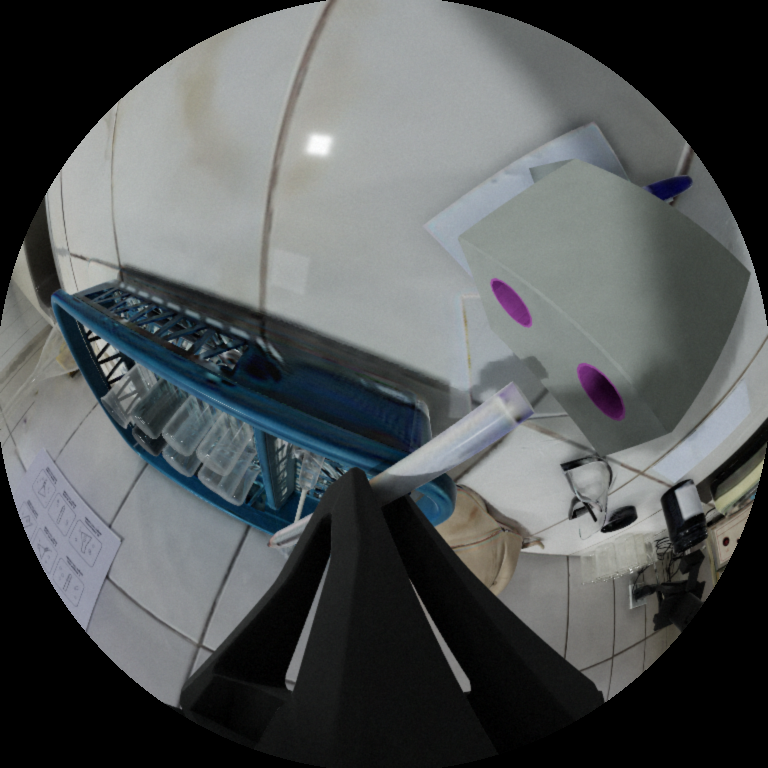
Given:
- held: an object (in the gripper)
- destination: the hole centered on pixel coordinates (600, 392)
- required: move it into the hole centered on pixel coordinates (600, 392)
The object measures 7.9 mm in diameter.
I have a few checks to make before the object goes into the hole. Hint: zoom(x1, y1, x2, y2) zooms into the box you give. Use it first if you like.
zoom(390, 260, 680, 550)
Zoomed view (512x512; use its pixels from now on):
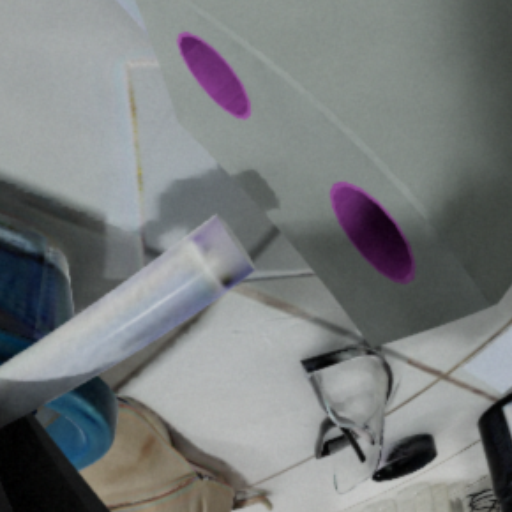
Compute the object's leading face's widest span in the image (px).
69 px
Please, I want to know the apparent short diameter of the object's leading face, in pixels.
6 px
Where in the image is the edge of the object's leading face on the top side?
(216, 213)
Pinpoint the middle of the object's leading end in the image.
(236, 241)
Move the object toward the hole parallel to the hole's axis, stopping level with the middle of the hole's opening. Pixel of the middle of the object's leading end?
(310, 175)
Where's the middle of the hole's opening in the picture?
(371, 233)
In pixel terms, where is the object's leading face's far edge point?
(240, 242)
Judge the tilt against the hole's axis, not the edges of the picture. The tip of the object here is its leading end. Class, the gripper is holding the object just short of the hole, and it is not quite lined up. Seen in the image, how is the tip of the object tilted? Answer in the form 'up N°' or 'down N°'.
down 4°
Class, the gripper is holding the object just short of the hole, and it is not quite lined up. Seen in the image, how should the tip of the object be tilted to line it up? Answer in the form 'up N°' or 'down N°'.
up 4°
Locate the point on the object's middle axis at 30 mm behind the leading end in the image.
(45, 371)
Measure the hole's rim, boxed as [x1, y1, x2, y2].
[333, 186, 411, 279]
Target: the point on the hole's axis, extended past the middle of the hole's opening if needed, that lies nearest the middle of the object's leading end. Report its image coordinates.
(293, 307)
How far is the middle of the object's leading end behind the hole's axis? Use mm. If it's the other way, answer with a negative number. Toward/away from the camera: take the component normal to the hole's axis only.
+3.3
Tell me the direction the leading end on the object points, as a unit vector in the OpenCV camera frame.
[0.66, -0.60, -0.45]
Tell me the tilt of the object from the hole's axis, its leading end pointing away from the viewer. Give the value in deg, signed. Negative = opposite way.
-14
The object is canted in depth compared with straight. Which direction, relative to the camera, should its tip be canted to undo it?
Away from the camera
